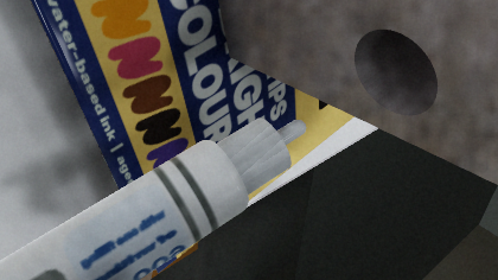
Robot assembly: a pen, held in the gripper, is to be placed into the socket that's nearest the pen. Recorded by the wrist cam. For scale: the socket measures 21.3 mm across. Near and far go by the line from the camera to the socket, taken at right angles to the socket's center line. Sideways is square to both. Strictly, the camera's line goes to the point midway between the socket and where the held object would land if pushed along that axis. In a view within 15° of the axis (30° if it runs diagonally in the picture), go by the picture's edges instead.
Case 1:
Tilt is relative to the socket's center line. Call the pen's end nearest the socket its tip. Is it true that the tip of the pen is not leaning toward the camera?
No
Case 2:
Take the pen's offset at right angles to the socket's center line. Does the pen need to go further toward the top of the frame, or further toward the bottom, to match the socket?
Further toward the bottom
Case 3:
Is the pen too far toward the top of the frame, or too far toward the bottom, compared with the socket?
Too far toward the top
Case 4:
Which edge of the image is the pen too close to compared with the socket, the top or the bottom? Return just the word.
top
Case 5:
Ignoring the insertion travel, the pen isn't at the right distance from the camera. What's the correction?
Bring it closer to the camera.
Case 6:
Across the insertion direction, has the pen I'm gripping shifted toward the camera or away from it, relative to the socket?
It has shifted away from the camera.
